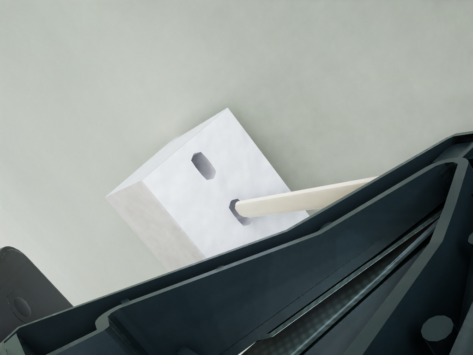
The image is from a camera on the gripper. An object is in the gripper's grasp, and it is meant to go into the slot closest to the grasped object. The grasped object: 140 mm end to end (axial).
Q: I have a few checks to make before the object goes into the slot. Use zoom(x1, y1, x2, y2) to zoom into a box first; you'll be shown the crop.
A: zoom(180, 140, 310, 270)
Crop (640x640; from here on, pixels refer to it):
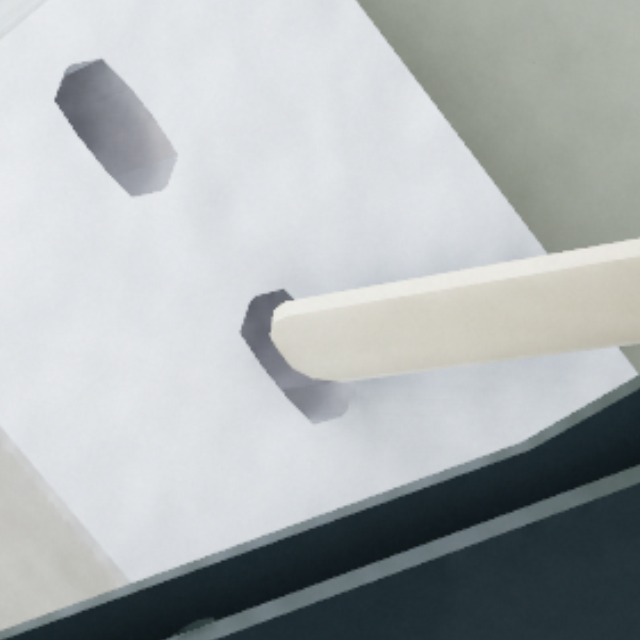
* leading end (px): (282, 346)
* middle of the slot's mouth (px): (298, 356)
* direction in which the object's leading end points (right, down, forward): [-0.61, 0.15, 0.77]
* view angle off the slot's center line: 28°
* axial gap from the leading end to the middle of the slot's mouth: 1.7 mm
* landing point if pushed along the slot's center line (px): (269, 348)
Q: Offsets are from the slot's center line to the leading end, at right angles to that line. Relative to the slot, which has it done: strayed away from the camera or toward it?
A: toward
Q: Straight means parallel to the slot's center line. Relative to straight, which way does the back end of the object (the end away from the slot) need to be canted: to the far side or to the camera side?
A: Camera side
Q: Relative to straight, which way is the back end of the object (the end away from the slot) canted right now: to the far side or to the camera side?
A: Far side
